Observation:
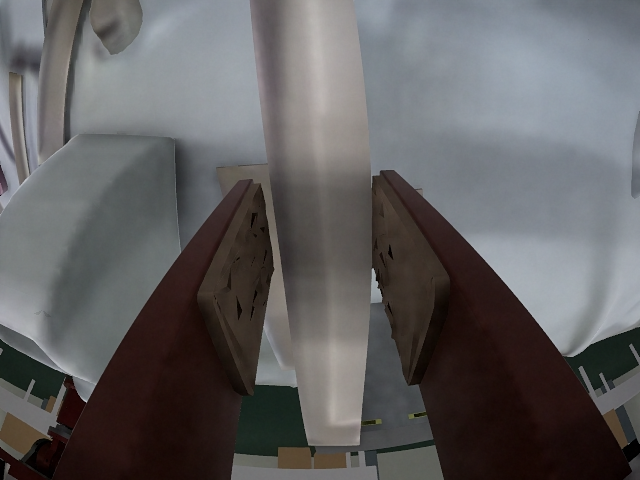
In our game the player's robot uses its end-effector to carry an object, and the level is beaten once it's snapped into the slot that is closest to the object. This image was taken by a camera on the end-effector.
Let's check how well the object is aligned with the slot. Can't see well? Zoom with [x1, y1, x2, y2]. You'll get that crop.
[240, 300, 420, 480]
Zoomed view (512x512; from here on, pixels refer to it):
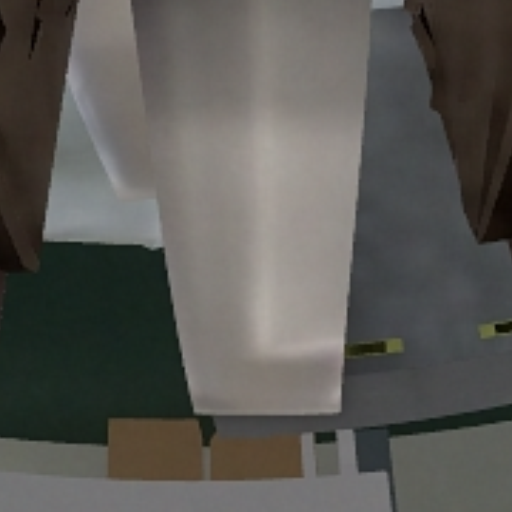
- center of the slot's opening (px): (315, 354)
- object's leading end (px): (267, 413)
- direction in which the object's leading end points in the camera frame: [0.07, 0.90, 0.43]
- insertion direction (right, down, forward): [0.05, 0.79, 0.61]
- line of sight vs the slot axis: 17 degrees
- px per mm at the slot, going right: 5.6
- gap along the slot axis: 2 mm
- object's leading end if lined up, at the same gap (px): (315, 350)
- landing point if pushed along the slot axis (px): (267, 415)
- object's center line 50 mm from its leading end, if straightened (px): (262, 327)
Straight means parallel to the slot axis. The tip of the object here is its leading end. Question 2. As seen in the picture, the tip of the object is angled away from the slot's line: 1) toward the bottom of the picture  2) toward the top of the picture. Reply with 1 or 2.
1
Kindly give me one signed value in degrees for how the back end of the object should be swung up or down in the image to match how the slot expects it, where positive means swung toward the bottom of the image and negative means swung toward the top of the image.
+12°
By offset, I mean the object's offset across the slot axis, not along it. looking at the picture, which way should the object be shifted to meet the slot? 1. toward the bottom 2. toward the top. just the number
2
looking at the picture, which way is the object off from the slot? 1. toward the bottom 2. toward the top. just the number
1
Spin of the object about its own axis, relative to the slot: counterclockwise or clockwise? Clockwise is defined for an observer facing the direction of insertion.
clockwise
